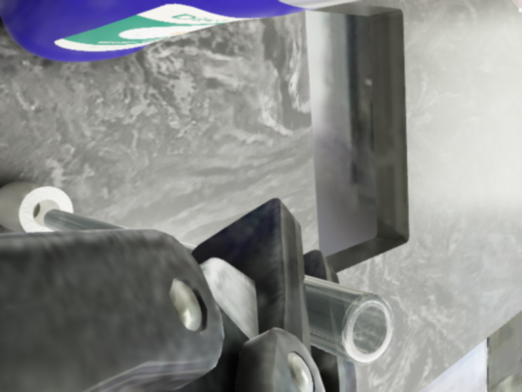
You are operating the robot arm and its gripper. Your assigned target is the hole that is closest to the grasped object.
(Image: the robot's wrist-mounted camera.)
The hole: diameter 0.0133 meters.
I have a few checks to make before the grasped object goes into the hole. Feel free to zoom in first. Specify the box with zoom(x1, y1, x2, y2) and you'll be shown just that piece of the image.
zoom(20, 170, 120, 270)
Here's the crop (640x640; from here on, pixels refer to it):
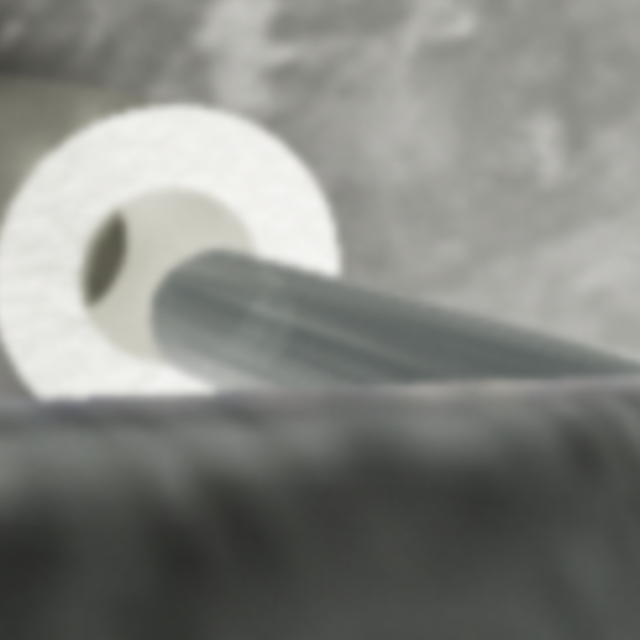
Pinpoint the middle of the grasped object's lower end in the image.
[222, 316]
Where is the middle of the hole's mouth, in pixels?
[171, 275]
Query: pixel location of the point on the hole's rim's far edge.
[255, 298]
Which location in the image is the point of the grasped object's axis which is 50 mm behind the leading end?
[391, 375]
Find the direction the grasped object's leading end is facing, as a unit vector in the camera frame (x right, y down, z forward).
[-0.54, -0.04, 0.84]
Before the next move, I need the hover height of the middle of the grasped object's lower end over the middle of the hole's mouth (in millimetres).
5 mm
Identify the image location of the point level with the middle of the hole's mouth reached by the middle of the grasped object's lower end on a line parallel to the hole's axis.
[198, 310]
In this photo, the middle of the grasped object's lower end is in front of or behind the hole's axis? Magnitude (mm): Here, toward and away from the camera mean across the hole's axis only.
behind, 3 mm
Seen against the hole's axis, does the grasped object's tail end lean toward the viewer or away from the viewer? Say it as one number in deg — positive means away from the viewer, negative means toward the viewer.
-11
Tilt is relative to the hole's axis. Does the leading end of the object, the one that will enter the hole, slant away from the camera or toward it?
away
